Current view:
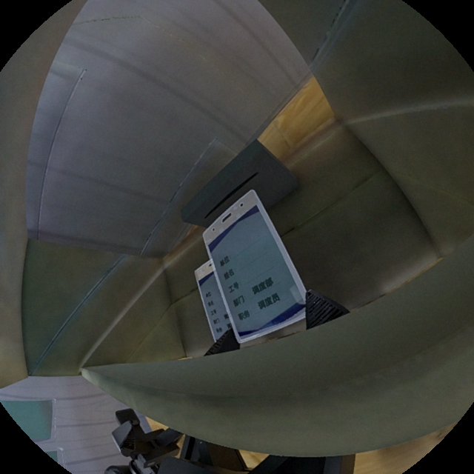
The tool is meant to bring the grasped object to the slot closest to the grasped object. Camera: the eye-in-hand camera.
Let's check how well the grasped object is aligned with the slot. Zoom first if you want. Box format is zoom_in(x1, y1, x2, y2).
zoom_in(70, 70, 360, 360)
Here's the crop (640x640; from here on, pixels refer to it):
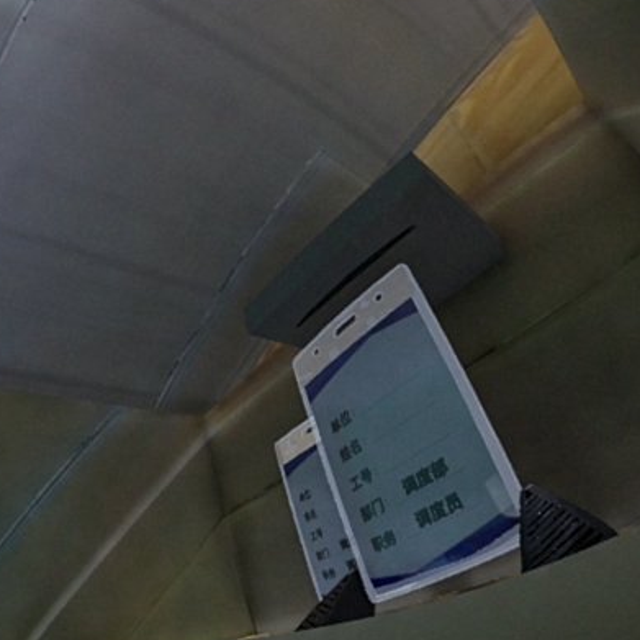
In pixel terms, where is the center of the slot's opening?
(348, 278)
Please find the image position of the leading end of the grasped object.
(341, 314)
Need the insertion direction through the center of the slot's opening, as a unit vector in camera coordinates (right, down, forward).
[-0.31, -0.84, 0.44]
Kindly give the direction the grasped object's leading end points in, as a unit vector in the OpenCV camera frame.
[-0.33, -0.81, 0.48]
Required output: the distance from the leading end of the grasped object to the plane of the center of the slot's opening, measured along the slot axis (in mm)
10.3
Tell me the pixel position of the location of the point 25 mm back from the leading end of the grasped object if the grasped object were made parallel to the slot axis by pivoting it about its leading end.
(358, 361)
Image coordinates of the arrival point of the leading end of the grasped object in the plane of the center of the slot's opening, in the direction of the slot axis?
(335, 296)
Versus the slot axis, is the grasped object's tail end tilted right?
Yes
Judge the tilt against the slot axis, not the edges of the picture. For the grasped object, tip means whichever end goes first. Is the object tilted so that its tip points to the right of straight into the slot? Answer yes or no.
no
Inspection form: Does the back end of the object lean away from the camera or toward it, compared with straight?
The back end leans 3° toward the camera.
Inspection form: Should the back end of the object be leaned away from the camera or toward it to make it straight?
The back end should be leaned 3° away from the camera.
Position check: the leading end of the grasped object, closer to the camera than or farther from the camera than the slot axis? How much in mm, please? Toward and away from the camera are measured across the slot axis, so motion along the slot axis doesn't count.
9.2 mm farther
